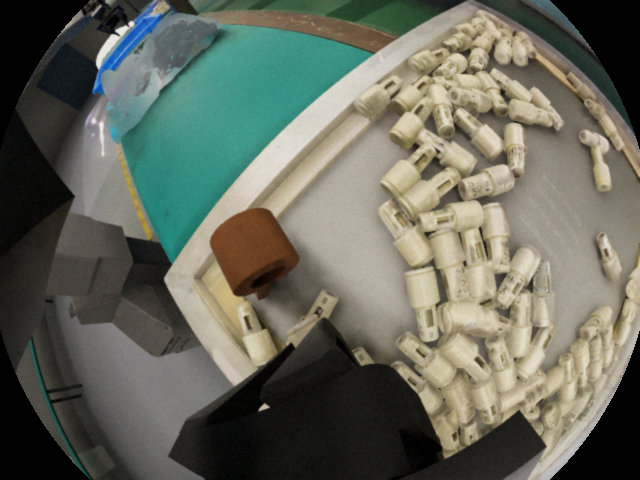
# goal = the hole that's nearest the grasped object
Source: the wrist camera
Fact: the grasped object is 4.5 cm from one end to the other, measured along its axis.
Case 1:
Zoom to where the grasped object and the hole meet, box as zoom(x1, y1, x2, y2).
zoom(230, 240, 330, 340)
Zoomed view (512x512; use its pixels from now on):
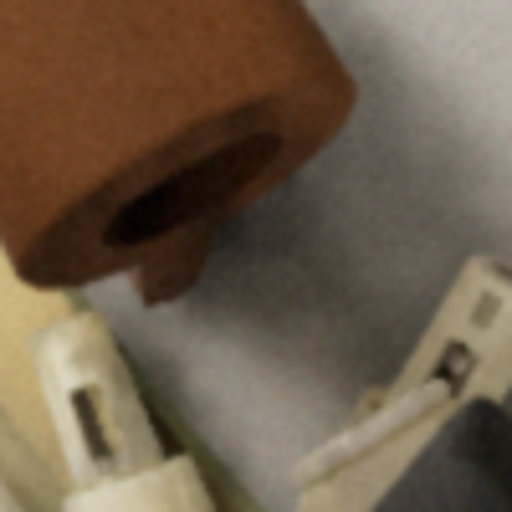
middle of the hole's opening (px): [193, 192]
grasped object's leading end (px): [362, 422]
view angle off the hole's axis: 76°
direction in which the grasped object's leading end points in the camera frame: [-0.55, -0.79, 0.26]
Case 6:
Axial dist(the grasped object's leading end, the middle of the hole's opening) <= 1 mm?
no
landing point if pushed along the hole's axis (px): [216, 187]
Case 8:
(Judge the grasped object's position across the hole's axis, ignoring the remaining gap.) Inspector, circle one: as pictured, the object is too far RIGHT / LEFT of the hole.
Right
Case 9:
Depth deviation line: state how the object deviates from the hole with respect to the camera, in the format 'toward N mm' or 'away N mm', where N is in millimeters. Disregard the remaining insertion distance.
away 3 mm
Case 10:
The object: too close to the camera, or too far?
Too far
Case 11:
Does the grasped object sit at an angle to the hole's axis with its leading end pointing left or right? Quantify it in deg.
0°
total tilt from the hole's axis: 0°
